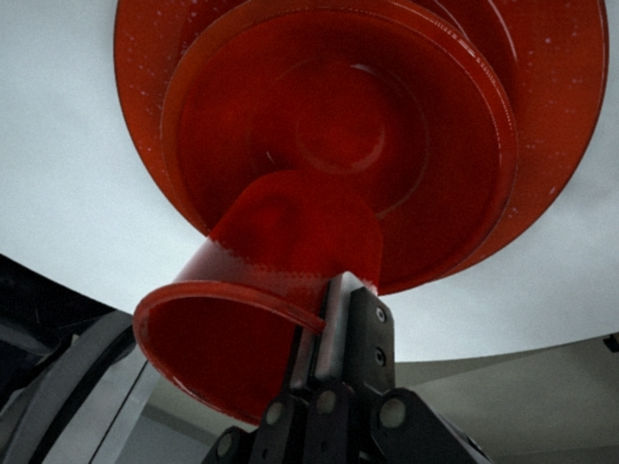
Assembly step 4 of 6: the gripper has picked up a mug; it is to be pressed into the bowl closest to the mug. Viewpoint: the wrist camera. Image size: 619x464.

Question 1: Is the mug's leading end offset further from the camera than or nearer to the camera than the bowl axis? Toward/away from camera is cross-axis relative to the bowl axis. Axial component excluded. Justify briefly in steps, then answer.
Leading end at [306, 234], bowl at [322, 189]
Gap along the axis ≈ 5.1 mm
Pushed straight in, it lands at [308, 227]
Its miss has a component of 40.7 px further from the camera
Scale that way ≈ 1.51 px/mm
Offset = 40.7 / 1.51 = 27.0 mm
Final answer: Further
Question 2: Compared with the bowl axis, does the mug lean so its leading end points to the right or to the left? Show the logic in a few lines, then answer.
Leading end at [306, 234]
50 mm back along its center line: [276, 308]
If it were straight, that would be at [284, 312]
The difference has a component of 8.3 px to the left
At about 2.35 px/mm, that's 8.3 / 2.35 = 3.5 mm
Its rear end leans asin(3.5 / 50) = 4° that way, so its leading end points to the right
Final answer: Right
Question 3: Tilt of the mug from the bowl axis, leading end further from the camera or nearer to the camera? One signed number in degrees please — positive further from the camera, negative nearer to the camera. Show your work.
If it were straight, the mug would be seen about 44° from end-on
It's seen about 43° from end-on
Its rear end leans 44 - 43 = 1° nearer to the camera, so its leading end points further from the camera
Final answer: +1
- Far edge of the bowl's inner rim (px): [295, 283]
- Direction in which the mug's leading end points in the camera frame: [0.25, -0.62, 0.74]
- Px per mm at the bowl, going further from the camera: 1.7
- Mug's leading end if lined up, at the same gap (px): [320, 195]
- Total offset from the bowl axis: 27.1 mm
